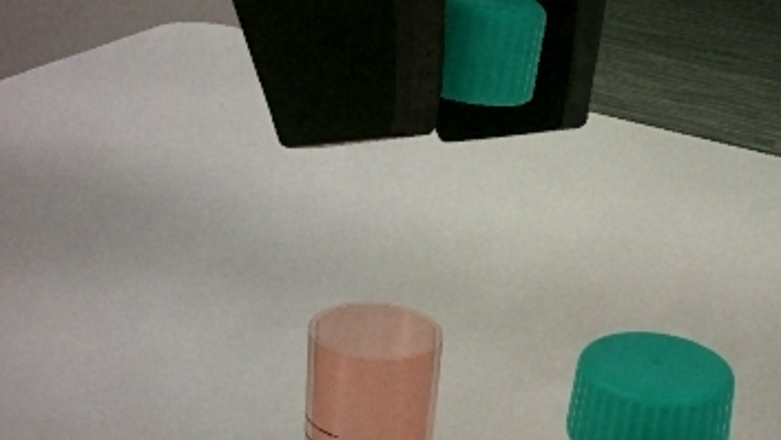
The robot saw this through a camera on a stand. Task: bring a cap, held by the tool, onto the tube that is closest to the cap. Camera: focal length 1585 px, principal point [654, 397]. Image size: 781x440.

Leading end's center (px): [443, 75]
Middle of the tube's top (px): [376, 329]
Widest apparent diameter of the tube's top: 136 px
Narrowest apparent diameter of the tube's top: 56 px
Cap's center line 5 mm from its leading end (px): [452, 34]
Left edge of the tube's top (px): [307, 323]
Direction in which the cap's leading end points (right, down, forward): [-0.26, 0.89, 0.38]
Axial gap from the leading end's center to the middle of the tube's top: 33 mm
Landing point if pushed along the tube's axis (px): [421, 331]
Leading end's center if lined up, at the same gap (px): [395, 71]
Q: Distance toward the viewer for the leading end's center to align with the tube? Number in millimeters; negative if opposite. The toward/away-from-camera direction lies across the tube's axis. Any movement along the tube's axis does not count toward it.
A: 0
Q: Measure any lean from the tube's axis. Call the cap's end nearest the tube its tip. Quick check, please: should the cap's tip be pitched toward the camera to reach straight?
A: No
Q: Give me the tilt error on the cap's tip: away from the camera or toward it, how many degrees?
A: Toward the camera, 2.6°
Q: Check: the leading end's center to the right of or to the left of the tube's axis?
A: Right
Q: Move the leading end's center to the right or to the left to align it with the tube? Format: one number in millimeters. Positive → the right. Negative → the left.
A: -6
